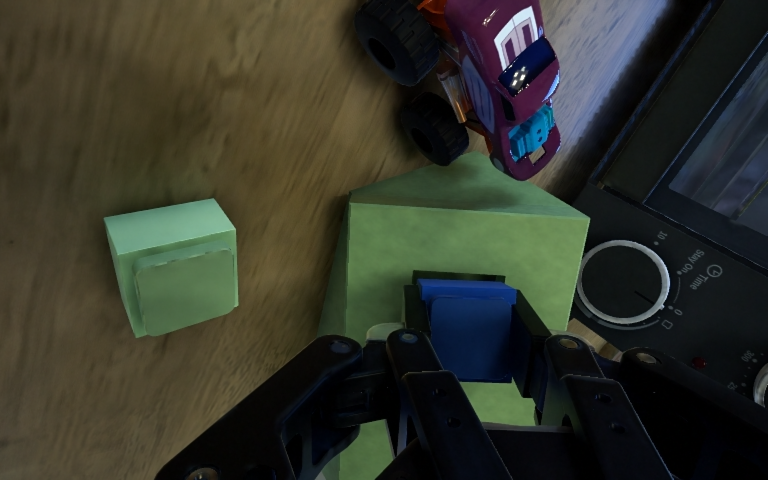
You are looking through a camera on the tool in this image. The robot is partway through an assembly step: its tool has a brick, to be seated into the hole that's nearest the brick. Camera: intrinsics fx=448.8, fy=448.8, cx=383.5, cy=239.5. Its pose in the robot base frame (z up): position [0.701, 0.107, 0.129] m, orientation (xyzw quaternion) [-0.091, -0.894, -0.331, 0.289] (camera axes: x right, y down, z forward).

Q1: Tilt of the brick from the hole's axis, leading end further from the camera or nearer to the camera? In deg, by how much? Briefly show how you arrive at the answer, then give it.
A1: If it were straight, the brick would be seen about 30° from end-on
It's seen about 16° from end-on
Its rear end leans 30 - 16 = 14° nearer to the camera, so its leading end points further from the camera
Answer: Further, 14°
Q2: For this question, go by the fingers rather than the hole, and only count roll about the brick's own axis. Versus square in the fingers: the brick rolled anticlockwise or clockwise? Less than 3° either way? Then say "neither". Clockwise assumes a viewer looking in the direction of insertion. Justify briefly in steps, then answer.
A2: Across its leading end, its midline runs from (414, 320) to (499, 323)
Square in the fingers, that would run from (414, 320) to (499, 323)
So it's rolled about 0°
Answer: neither
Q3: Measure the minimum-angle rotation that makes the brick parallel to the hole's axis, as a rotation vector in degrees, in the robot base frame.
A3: [-13, 0, 9]
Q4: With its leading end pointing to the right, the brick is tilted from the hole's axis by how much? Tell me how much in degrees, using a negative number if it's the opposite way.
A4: -6
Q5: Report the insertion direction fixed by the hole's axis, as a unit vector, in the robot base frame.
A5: [-0.55, 0.38, -0.75]
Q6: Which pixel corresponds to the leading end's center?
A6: (457, 322)
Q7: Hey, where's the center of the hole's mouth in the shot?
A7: (454, 314)
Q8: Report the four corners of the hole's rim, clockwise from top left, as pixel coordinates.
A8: (412, 269), (505, 275), (492, 357), (405, 351)
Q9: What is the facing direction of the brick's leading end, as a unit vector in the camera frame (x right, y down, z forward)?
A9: [-0.01, -0.04, 1.00]
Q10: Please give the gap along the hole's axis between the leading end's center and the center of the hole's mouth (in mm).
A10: 6.3 mm
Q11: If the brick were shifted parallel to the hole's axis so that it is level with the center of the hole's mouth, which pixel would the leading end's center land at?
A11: (454, 314)
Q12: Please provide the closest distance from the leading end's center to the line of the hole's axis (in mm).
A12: 0.2 mm
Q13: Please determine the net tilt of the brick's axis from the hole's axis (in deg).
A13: 16°
